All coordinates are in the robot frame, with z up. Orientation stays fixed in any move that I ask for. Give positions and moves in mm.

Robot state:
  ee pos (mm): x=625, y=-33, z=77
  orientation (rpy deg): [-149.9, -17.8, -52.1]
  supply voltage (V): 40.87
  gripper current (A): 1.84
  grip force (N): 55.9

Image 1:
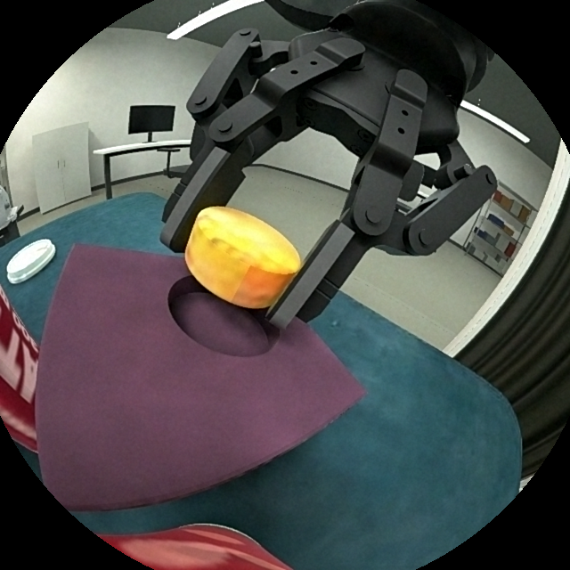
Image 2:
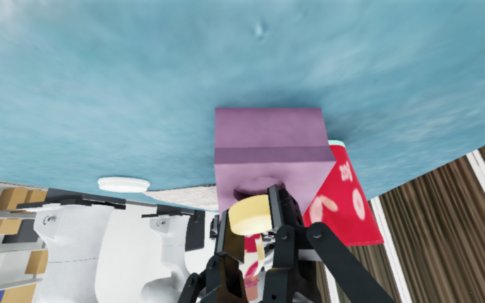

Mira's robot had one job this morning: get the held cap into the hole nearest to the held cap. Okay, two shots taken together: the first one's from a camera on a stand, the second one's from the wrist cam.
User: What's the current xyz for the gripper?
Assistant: x=625, y=-33, z=77
